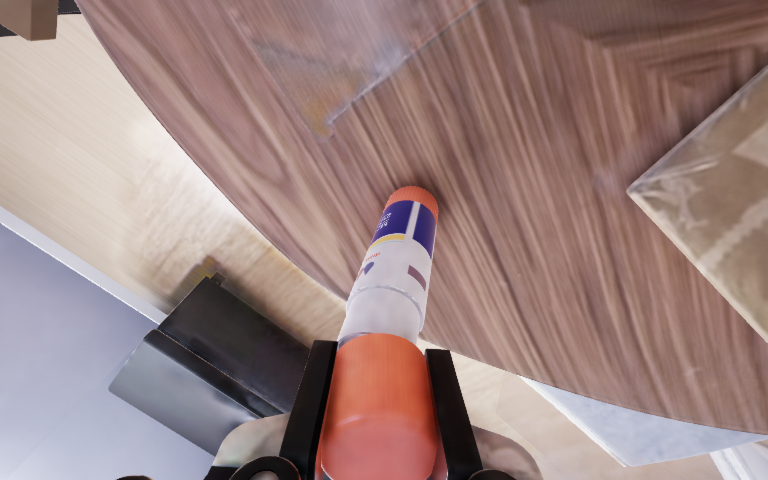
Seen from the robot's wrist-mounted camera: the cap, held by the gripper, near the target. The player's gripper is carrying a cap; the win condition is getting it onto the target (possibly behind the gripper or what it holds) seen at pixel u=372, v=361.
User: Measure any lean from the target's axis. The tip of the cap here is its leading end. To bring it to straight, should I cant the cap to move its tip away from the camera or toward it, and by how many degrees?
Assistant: Tip toward the camera, 9°

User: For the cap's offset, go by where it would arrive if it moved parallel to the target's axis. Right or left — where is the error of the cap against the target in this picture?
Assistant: Right

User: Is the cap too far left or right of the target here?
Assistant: right

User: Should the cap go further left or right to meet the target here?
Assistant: left

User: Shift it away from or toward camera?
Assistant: Away

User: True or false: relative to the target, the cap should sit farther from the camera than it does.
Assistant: True

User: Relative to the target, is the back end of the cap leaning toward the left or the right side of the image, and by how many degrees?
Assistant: Toward the right side, 10 degrees

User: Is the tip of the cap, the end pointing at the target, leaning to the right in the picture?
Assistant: No

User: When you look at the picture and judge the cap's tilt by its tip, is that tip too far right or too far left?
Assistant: The tip is too far left.
